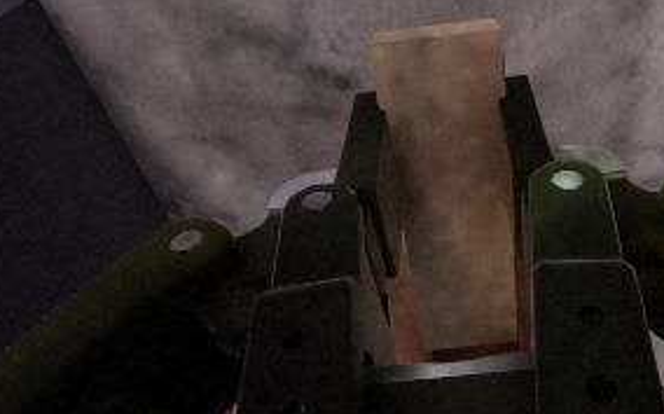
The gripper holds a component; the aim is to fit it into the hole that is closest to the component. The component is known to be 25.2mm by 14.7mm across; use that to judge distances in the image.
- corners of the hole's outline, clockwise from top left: (427, 321), (519, 317), (523, 365), (423, 370)

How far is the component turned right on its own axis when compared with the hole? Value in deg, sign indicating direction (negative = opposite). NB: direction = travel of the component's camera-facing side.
4

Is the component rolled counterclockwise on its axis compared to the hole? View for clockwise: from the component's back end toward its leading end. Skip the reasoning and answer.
yes
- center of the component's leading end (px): (470, 329)
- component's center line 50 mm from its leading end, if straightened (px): (452, 181)
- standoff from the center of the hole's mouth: 8 mm
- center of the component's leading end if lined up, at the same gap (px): (471, 325)
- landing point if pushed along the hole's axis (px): (472, 347)

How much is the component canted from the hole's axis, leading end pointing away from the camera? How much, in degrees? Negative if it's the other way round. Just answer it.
-13

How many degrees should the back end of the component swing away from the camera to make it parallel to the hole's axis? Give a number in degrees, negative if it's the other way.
-13
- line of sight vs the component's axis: 51°

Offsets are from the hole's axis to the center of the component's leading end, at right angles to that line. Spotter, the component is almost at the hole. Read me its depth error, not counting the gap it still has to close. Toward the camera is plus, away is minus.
+2 mm

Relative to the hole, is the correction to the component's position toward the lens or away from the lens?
Away from the lens
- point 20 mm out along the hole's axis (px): (467, 297)
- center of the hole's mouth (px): (473, 342)
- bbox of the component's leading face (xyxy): [425, 309, 518, 351]
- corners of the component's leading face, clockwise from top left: (426, 318), (512, 309), (518, 342), (425, 351)

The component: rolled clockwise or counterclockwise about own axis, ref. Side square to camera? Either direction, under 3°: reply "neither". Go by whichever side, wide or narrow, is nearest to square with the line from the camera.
neither
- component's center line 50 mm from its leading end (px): (449, 157)
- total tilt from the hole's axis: 13°
